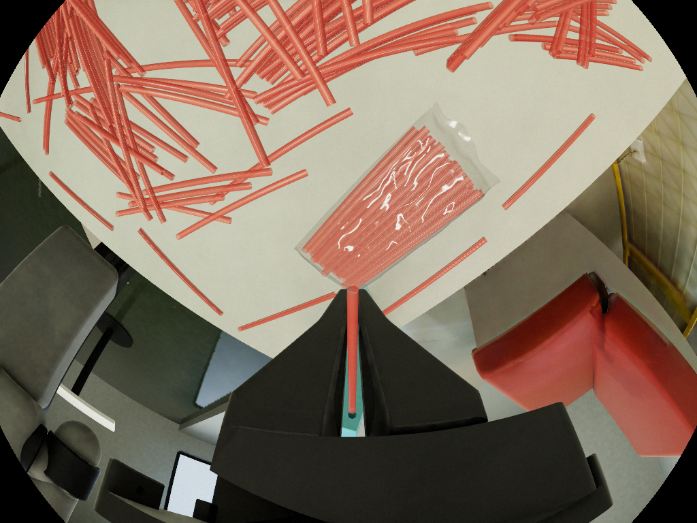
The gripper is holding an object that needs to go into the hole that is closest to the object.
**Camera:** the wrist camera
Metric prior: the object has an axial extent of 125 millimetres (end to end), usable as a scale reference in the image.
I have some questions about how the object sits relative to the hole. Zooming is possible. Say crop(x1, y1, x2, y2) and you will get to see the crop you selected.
crop(320, 360, 420, 460)
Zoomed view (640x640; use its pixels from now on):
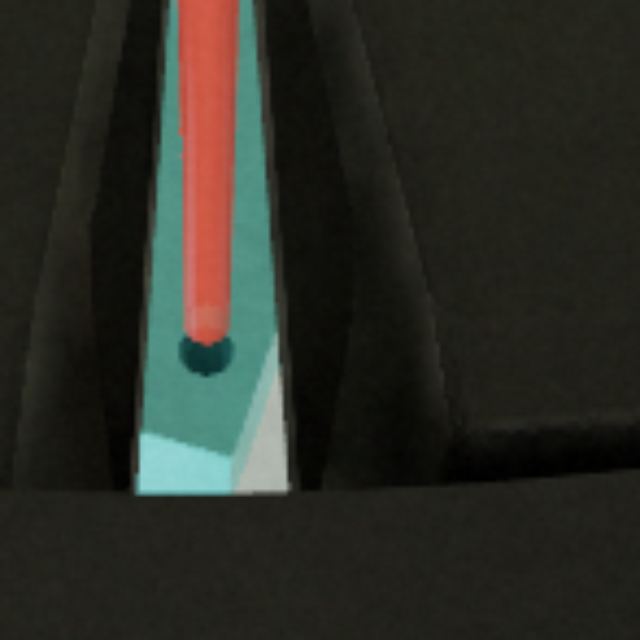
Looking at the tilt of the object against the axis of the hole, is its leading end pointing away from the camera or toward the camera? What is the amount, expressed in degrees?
toward, 1 deg
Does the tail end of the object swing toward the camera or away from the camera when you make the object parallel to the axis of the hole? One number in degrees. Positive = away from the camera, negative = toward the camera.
-1
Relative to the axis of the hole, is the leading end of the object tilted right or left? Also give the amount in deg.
right, 1 deg
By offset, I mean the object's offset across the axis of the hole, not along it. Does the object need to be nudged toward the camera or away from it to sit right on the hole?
Toward it
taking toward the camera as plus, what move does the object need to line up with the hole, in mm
+2.4 mm
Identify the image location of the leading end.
(207, 323)
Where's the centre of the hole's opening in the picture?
(206, 350)
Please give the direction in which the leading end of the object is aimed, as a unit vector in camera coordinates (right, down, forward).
[0.01, 0.82, 0.57]
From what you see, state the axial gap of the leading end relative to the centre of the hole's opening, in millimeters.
3.3 mm
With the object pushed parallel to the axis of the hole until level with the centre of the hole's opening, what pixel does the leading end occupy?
(206, 333)
